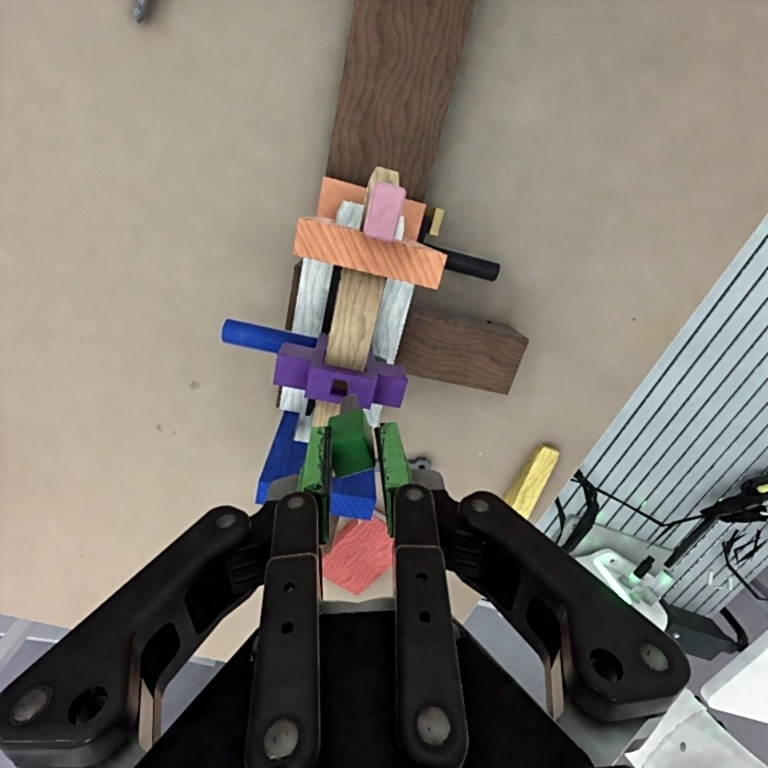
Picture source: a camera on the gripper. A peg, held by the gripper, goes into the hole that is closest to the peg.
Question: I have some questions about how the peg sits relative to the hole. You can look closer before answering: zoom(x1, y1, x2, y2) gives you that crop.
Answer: zoom(310, 350, 410, 450)
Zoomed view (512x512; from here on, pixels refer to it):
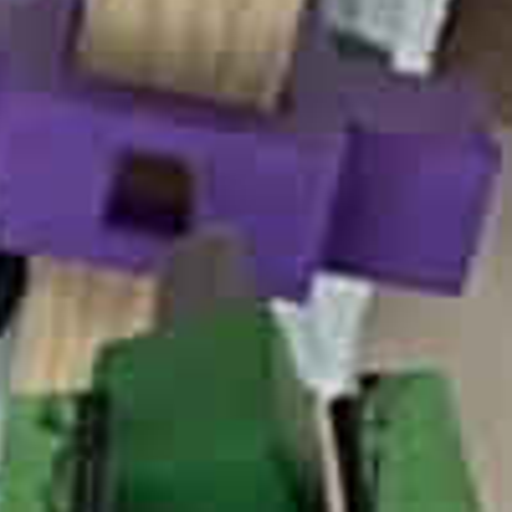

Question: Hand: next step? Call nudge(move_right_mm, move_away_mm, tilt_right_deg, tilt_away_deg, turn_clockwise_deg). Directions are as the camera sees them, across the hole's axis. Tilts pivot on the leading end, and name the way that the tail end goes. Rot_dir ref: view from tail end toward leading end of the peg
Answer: nudge(-5.7, 2.0, 0, 0, 30)
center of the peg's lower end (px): (211, 254)
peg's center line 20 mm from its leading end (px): (209, 350)
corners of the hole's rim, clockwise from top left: (120, 149), (210, 167), (192, 247), (103, 231)
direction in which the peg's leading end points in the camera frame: [-0.07, -0.38, 0.92]
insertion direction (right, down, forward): [-0.06, -0.39, 0.92]
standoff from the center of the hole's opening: 16.9 mm
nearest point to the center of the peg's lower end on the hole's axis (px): (150, 270)
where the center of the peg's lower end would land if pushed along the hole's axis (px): (213, 184)
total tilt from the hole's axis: 0°
